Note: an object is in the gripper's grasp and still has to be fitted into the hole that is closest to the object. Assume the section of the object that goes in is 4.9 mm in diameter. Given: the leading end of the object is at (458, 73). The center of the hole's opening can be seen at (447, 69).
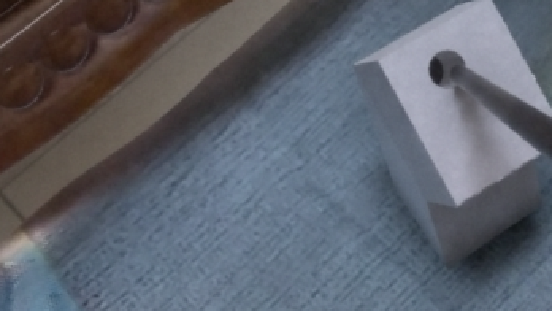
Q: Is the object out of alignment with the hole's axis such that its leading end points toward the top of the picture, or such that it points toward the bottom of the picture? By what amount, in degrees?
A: 8° up
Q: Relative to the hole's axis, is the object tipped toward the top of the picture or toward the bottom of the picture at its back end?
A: Down
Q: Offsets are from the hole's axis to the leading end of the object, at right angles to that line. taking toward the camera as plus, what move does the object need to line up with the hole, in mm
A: +2.3 mm
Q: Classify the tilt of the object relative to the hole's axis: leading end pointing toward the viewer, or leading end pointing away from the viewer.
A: Away
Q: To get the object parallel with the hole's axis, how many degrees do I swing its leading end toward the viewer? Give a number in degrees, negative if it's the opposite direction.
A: 6
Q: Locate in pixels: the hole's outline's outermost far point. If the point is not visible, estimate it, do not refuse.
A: (466, 67)
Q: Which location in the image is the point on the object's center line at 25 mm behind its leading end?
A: (478, 87)
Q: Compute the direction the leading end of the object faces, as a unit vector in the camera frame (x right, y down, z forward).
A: [-0.17, 0.01, 0.98]
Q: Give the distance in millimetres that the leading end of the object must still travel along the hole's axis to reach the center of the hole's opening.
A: Hard to tell when looking along the axis: about 0 to 10 mm. A look from the side would settle it.
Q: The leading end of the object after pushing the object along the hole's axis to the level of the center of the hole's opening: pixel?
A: (457, 73)
